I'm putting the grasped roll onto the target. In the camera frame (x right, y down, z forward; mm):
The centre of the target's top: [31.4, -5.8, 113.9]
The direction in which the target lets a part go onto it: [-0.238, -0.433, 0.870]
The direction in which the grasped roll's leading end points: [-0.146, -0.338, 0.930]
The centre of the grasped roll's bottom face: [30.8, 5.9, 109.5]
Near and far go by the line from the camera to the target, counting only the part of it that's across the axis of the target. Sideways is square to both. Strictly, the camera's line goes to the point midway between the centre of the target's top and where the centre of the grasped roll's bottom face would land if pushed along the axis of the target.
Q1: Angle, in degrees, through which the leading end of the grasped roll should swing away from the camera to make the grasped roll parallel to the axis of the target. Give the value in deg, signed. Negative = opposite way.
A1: -8

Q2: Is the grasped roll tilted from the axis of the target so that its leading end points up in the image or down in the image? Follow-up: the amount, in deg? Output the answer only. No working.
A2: 1° down

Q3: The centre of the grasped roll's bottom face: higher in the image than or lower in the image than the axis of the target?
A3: Lower
